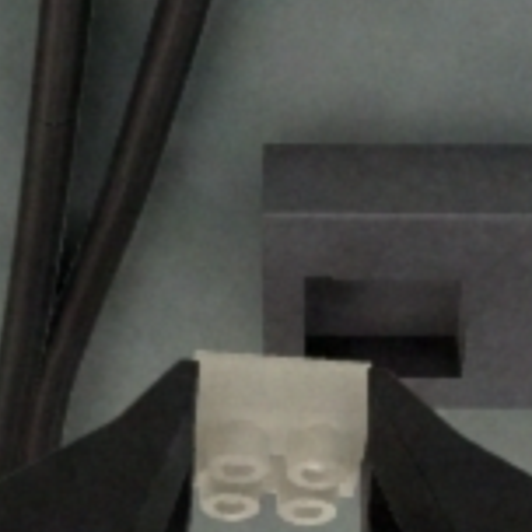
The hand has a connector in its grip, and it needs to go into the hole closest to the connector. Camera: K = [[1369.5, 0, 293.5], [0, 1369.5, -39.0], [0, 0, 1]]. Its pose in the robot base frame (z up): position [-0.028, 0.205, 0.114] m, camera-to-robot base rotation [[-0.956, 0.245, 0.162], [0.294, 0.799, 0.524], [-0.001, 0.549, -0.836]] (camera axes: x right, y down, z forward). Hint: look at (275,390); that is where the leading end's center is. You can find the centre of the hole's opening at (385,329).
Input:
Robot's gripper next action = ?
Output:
Tilt the connector's tail end 10 degrees to the near side, pivoting on its leading end. Roll it 7 degrees counterclockwise, as seen from its tail end. Shift the connector 16.4 mm right and 9.5 mm to the far side. Then guide it straight in.
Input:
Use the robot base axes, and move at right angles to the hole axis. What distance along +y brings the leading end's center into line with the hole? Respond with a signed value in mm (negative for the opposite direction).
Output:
+13.4
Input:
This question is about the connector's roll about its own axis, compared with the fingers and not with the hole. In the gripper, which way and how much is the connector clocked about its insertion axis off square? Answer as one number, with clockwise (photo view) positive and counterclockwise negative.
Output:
4°
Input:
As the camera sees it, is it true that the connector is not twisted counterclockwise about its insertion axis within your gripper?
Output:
Yes
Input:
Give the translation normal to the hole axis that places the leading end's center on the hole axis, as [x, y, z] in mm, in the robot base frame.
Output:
[-13.4, 13.4, 0.0]
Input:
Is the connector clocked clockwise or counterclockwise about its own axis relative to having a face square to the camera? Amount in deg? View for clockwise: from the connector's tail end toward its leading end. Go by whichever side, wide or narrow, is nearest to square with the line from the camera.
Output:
clockwise, 6 degrees
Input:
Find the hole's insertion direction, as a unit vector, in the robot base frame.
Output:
[0.00, 0.00, -1.00]
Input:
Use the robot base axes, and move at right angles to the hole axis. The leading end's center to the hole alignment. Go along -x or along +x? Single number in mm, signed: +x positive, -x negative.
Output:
-13.4
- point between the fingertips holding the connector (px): (280,404)
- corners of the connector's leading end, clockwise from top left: (195,345), (371,357), (348,431), (185,420)
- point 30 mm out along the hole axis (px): (397,500)
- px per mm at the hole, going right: 6.5
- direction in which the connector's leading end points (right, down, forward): [0.01, -0.69, 0.73]
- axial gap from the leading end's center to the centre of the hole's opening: 18.8 mm
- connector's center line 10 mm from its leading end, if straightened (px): (274,451)
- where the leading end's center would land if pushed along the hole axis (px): (277,288)
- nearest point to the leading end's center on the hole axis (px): (393,431)
